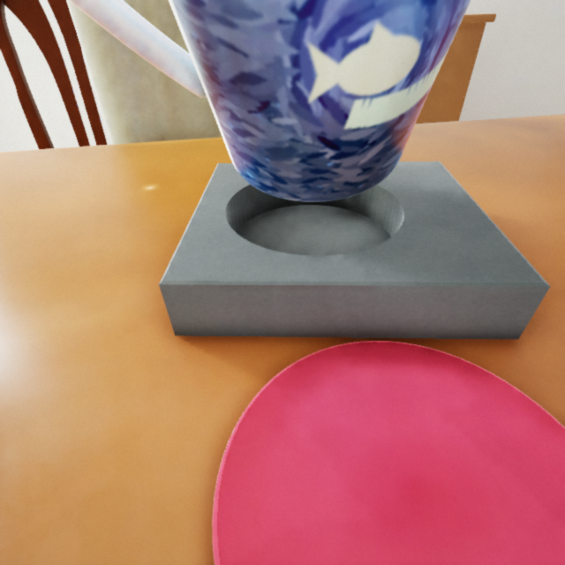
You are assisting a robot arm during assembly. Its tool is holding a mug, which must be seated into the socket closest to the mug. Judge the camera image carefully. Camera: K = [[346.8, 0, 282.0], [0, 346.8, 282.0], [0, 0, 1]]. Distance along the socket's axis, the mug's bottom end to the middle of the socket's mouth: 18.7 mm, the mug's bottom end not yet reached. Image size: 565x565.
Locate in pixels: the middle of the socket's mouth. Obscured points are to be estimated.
[313, 205]
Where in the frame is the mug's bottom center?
[314, 150]
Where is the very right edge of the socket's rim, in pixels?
[402, 207]
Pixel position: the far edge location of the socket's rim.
[314, 172]
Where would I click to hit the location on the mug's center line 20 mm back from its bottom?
[315, 98]
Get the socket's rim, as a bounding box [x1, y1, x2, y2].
[225, 172, 403, 255]
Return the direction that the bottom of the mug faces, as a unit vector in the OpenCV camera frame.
[0.05, 0.59, 0.80]
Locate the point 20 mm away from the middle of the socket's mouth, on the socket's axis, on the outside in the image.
[315, 156]
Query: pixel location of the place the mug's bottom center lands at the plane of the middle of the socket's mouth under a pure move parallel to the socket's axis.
[312, 194]
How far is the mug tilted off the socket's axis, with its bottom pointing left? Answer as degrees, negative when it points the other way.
-1
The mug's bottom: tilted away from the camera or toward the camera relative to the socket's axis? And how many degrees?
away, 14 degrees
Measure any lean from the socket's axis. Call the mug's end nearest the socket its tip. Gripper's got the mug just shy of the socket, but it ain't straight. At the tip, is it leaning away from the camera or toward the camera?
Away
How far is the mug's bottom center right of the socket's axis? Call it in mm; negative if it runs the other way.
-1
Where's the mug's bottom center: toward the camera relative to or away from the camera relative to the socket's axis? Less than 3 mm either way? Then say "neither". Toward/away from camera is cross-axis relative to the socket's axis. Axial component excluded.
away
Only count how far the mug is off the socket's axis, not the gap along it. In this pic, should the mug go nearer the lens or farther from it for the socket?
Nearer
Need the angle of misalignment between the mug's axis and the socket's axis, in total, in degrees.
14 degrees
